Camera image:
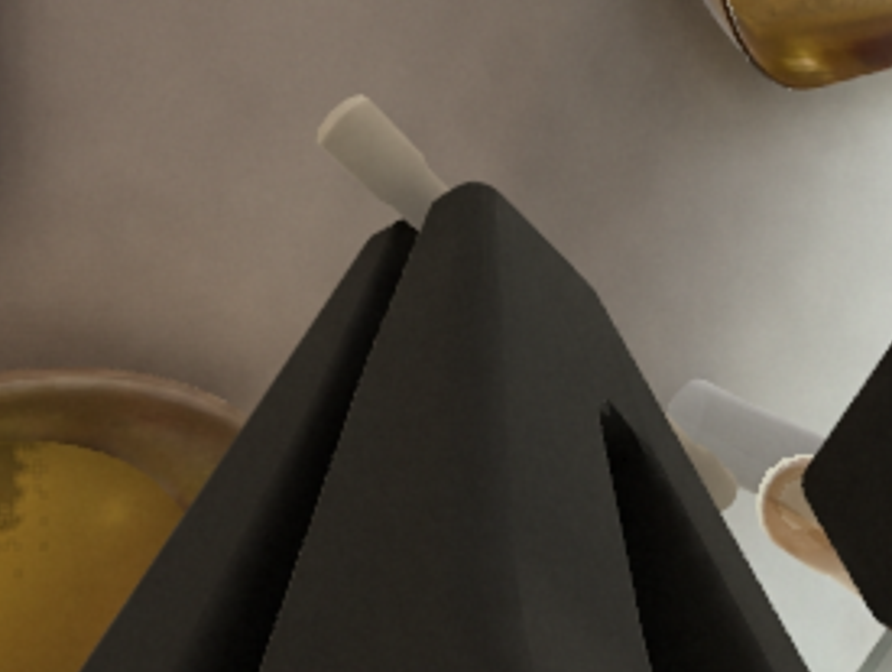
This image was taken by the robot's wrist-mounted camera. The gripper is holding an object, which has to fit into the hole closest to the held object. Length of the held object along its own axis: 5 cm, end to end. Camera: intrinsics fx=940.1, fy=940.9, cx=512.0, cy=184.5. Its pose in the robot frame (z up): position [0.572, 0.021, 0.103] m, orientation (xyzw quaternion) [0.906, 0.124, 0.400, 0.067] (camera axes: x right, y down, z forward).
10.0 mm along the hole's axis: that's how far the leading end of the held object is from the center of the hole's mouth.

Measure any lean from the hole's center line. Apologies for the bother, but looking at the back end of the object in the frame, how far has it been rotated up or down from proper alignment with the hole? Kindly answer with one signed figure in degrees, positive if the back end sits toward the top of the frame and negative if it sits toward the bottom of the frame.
+7.5°
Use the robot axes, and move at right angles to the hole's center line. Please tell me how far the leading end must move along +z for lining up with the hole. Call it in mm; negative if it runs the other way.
3.2
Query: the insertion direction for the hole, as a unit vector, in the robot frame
[0.94, -0.34, 0.06]
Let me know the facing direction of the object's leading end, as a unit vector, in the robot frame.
[0.89, -0.44, 0.12]
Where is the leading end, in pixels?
[716, 491]
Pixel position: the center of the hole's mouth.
[805, 504]
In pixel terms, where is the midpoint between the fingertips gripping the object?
[483, 256]
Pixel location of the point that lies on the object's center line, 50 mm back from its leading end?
[341, 121]
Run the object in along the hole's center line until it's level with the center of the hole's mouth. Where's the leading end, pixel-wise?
[760, 521]
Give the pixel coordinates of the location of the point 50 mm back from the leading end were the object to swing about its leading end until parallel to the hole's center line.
[313, 218]
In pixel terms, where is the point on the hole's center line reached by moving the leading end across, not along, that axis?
[763, 472]
